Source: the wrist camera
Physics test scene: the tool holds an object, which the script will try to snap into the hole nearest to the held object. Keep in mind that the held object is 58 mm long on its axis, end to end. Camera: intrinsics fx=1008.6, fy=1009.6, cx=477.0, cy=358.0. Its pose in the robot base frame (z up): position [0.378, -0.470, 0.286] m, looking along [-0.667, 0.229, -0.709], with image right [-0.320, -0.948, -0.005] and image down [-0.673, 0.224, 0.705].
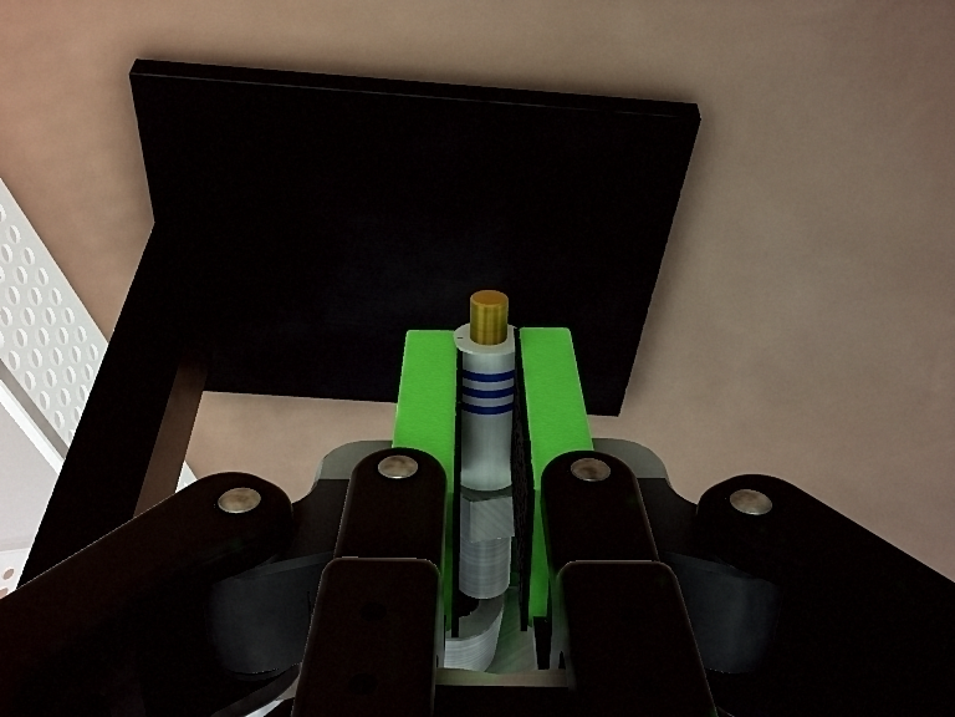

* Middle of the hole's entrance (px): (452, 592)
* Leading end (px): (482, 581)
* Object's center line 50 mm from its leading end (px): (488, 342)
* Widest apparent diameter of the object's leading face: 54 px
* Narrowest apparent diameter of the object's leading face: 36 px
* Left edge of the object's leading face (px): (455, 579)
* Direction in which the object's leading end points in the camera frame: [-0.02, 0.88, 0.48]
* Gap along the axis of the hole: 4 mm
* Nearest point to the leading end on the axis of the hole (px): (454, 579)
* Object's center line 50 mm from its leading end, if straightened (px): (512, 392)
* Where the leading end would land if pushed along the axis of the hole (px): (480, 595)
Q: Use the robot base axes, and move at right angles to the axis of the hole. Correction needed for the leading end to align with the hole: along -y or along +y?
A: +y
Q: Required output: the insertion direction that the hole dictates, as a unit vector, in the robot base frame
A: [-0.92, 0.40, 0.02]
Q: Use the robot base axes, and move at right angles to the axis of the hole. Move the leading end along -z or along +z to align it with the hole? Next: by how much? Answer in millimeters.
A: 0 mm
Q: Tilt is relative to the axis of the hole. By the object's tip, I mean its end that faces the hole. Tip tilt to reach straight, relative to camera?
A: 14° away from the camera.
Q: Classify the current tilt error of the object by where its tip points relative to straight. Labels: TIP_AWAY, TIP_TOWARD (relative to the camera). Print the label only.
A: TIP_TOWARD
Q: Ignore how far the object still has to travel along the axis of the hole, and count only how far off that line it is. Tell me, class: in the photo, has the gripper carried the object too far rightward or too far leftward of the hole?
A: It has carried it too far rightward.
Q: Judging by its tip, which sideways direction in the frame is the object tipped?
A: Right
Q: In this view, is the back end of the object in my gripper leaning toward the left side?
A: Yes
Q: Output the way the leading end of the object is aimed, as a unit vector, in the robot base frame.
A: [-0.91, 0.32, 0.28]
